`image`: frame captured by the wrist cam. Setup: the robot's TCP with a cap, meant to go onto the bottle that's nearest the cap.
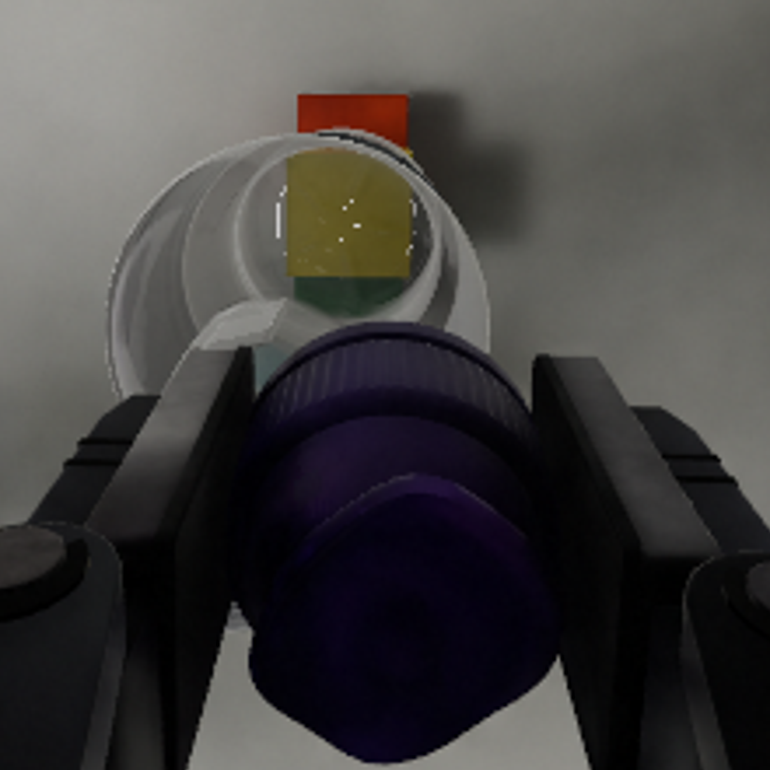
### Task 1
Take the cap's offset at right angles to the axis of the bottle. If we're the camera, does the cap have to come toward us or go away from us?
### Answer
away from us
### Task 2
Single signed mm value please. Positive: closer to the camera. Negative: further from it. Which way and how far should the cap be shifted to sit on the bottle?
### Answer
-5.9
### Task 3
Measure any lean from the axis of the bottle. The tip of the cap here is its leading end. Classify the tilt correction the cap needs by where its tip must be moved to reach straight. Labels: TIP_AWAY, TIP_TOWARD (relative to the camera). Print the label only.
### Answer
TIP_AWAY
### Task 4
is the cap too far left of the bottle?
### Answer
no
